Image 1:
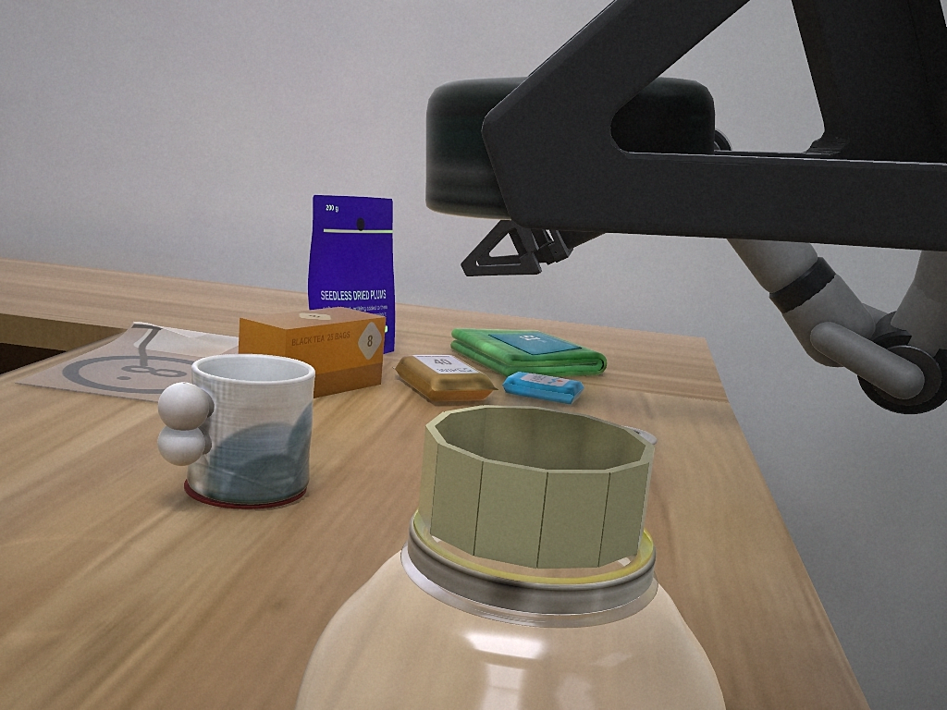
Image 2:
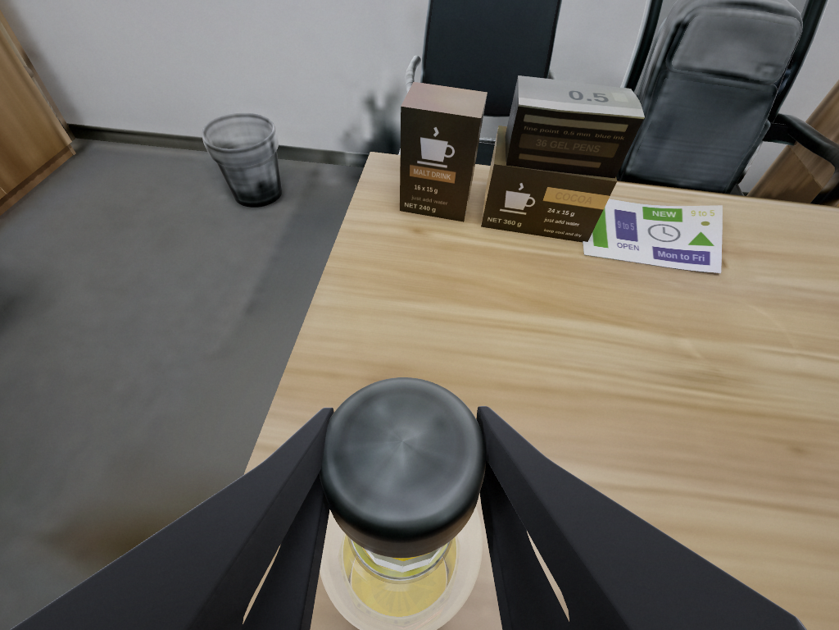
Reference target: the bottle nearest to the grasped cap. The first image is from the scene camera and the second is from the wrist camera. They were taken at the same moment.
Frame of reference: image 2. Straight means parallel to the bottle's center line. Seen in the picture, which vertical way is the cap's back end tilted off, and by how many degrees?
Up, 5°
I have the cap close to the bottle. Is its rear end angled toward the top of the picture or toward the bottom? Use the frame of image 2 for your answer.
Top
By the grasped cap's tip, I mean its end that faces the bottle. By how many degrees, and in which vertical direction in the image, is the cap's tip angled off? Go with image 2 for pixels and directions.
5° down
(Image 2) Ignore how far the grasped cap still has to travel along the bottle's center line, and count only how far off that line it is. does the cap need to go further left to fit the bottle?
no
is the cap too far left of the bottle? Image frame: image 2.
yes
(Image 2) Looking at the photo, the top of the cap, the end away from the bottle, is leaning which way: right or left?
left
